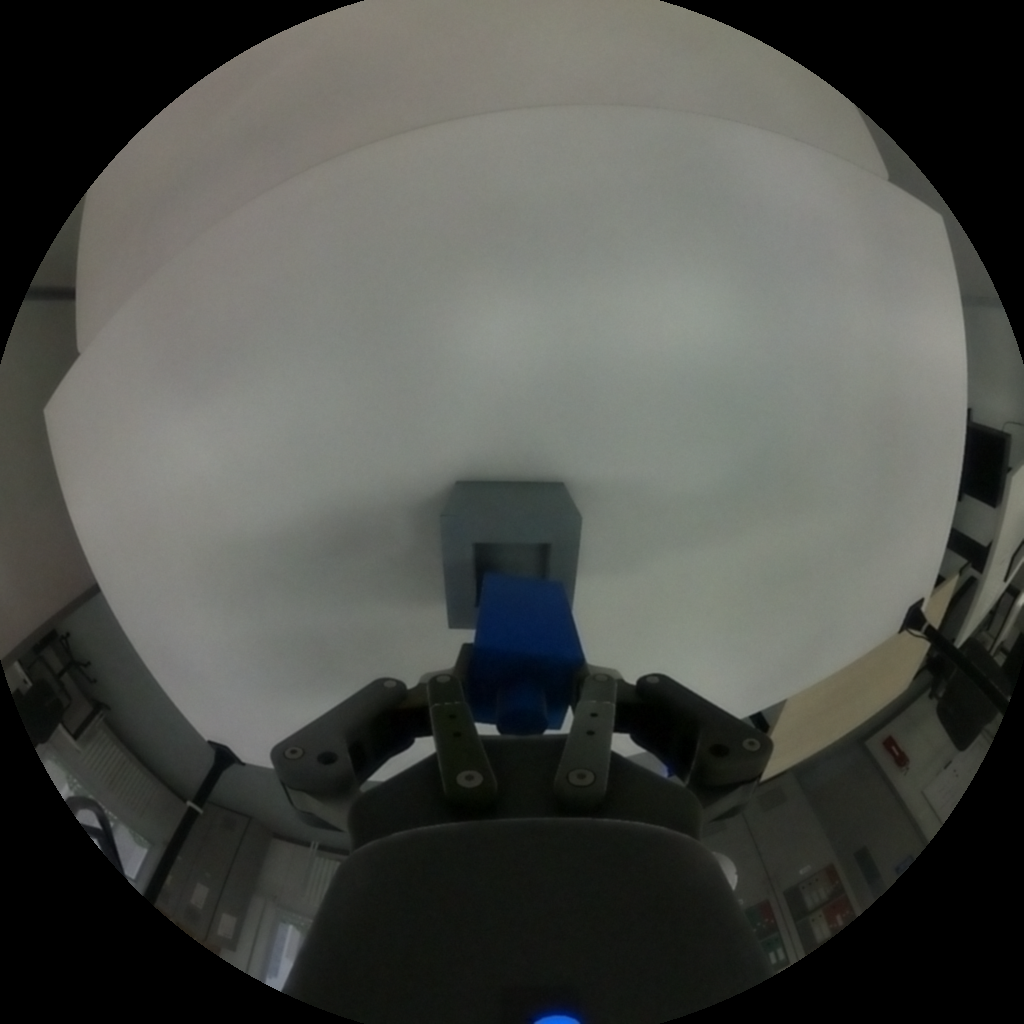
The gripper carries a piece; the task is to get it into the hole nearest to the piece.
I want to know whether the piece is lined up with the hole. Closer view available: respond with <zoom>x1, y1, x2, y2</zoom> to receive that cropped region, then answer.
<zoom>320, 470, 670, 820</zoom>
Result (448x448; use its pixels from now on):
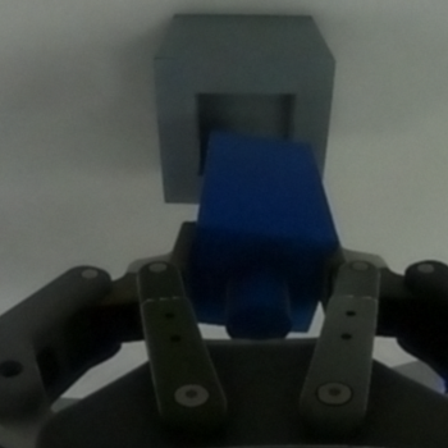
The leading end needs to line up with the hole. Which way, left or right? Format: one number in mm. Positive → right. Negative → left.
-3.5
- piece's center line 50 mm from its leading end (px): (256, 249)
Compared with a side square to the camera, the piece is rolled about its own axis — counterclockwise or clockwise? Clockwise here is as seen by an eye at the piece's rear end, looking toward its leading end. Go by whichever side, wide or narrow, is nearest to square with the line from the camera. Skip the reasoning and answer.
clockwise
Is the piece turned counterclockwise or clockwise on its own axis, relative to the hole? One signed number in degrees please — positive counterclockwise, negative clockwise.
-8
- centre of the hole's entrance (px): (244, 137)
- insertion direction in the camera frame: [-0.02, -0.35, 0.94]
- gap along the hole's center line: 39.1 mm
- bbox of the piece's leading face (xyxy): [199, 129, 311, 225]
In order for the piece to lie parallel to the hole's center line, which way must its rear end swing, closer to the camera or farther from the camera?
farther
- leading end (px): (253, 180)
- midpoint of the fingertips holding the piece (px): (255, 242)
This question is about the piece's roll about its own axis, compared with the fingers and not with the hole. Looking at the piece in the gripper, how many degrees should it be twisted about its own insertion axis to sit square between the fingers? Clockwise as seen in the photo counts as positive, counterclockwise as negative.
-9°
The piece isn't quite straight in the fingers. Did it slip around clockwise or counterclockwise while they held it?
It slipped around clockwise, 9 degrees.
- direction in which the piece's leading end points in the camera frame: [0.00, -0.26, 0.97]
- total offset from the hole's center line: 3.5 mm
